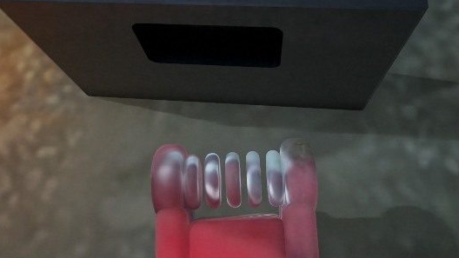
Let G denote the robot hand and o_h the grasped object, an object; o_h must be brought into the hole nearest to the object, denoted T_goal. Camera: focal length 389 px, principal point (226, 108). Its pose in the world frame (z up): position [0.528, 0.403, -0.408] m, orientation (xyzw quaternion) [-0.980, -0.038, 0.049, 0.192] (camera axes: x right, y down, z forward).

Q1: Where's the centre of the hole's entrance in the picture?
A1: (209, 47)
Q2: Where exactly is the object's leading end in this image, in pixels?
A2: (232, 141)
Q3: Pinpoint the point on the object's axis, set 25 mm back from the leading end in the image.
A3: (236, 235)
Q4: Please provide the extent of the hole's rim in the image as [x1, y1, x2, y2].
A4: [128, 22, 283, 68]
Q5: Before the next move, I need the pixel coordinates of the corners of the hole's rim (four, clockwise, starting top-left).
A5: (128, 22), (283, 27), (280, 68), (150, 62)
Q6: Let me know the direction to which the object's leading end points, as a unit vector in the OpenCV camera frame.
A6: [-0.04, -0.98, 0.18]
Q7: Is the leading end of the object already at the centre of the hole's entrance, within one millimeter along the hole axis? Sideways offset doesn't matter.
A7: No
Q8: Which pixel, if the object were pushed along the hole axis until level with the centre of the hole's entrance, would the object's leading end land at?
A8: (241, 44)
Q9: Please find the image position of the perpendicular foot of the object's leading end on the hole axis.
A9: (197, 141)
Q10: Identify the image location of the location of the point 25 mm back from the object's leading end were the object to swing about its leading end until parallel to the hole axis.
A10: (223, 235)
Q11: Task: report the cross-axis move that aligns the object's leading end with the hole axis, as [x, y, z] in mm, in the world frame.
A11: [-10.1, 0.0, -2.1]
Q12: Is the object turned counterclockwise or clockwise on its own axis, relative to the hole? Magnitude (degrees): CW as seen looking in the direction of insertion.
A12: Clockwise, 1°
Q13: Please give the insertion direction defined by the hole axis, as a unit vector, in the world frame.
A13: [0.00, 1.00, 0.00]
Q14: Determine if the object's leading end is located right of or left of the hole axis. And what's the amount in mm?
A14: Right, 10 mm
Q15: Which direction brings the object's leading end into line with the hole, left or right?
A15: Left
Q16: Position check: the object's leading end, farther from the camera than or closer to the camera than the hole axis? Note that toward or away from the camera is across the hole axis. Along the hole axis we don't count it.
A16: Closer
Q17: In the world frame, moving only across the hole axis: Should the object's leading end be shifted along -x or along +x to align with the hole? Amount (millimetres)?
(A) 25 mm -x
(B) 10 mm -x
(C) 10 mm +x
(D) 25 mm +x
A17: B
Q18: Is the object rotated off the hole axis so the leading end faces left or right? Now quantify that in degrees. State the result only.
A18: Left, 8°
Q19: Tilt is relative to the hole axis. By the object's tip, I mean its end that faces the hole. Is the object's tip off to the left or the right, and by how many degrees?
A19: The left, 8°
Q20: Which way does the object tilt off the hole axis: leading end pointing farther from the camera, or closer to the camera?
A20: Closer
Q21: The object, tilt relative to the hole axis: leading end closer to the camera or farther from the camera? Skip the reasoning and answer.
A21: Closer
